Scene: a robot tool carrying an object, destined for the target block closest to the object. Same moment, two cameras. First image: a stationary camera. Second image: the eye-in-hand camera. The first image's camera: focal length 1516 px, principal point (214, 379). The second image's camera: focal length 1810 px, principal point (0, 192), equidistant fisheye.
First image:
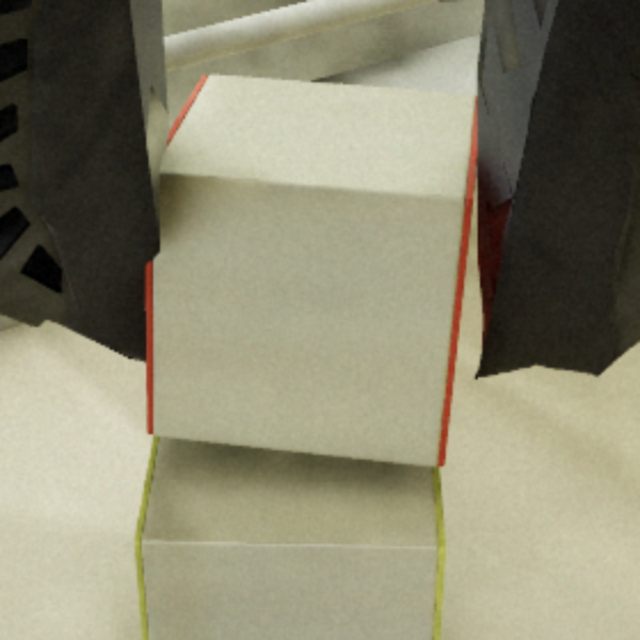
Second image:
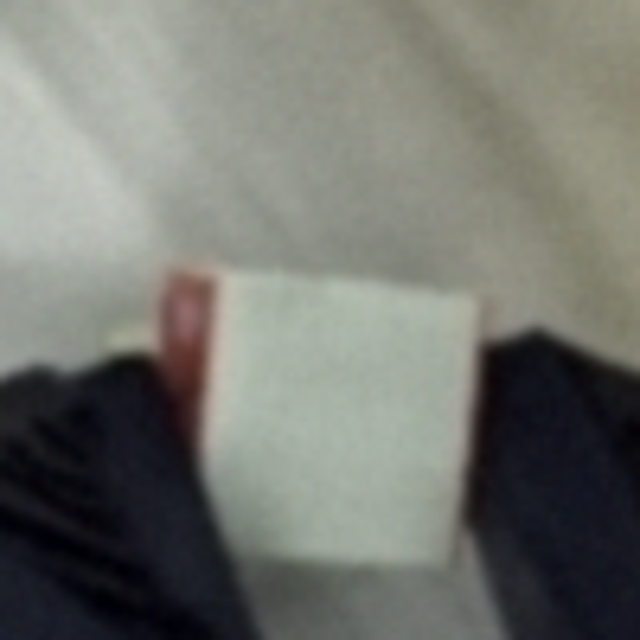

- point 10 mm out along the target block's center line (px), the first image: (292, 374)

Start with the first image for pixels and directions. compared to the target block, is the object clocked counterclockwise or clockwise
clockwise

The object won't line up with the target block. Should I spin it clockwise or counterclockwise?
Spin it 6° counterclockwise.
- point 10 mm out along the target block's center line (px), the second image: (273, 488)

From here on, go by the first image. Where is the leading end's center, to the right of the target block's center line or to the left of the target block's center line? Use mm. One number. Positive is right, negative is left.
1.9

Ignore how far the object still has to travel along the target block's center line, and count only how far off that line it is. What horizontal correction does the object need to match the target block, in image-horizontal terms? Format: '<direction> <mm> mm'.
left 1.9 mm
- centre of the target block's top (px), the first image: (293, 454)
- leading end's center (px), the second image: (277, 396)
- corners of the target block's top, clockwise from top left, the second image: (135, 355), (382, 348), (376, 579), (134, 589)

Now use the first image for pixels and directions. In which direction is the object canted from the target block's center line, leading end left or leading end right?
left

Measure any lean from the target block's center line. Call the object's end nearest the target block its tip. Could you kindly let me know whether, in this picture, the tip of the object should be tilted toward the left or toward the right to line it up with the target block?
The tip should be tilted toward the right.
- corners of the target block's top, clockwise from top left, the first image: (162, 375), (433, 378), (447, 547), (131, 541)
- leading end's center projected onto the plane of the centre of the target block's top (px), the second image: (273, 393)

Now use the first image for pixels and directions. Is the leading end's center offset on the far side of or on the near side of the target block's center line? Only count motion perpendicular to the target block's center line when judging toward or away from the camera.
far side

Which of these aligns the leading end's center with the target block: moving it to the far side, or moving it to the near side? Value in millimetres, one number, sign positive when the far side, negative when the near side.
-9.5
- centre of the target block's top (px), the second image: (258, 470)
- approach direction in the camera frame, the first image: [0.04, 0.83, 0.55]
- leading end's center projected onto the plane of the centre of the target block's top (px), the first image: (311, 402)
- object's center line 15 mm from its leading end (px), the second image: (307, 410)

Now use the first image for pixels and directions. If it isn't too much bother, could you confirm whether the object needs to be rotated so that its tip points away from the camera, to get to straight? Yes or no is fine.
Yes
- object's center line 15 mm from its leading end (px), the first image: (318, 257)

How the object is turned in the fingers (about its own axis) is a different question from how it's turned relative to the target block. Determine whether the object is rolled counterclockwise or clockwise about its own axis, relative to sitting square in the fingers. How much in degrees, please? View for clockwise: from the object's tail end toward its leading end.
6° clockwise
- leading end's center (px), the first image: (311, 383)

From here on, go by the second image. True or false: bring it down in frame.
True
